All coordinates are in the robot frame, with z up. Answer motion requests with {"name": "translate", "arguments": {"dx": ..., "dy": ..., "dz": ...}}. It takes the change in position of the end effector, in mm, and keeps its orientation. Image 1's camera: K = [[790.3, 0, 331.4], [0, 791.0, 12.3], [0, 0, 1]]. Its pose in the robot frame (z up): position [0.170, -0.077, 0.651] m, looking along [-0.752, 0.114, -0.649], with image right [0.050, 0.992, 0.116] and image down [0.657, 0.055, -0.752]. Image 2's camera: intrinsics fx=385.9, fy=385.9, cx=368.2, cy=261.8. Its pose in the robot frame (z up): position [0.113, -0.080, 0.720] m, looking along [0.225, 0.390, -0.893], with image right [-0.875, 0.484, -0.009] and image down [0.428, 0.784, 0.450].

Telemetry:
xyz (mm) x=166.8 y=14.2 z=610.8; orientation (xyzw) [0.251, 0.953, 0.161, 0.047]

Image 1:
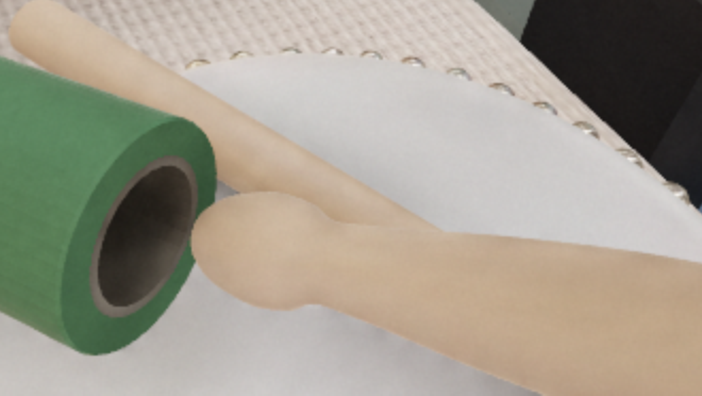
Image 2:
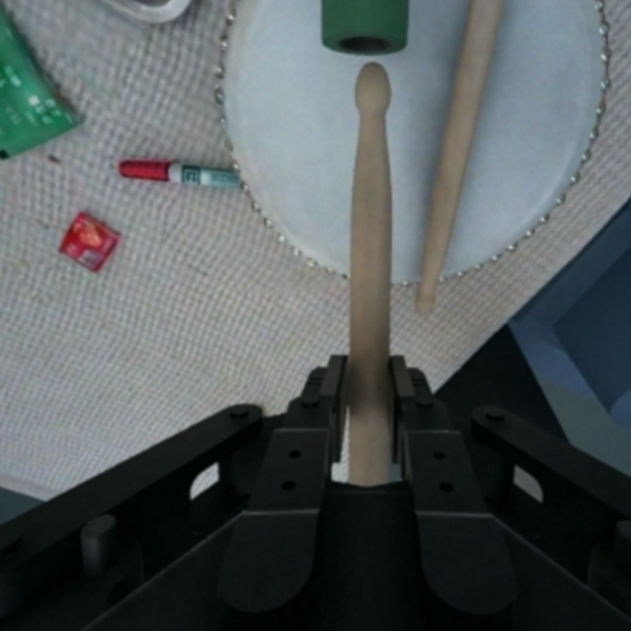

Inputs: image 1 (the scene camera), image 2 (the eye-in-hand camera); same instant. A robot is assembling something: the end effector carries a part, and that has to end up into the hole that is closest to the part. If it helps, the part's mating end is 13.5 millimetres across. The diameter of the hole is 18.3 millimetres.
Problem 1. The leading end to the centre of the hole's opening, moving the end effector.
{"name": "translate", "arguments": {"dx": -0.2, "dy": -6.8, "dz": -1.1}}
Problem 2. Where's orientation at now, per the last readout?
[0.251, 0.953, 0.161, 0.047]
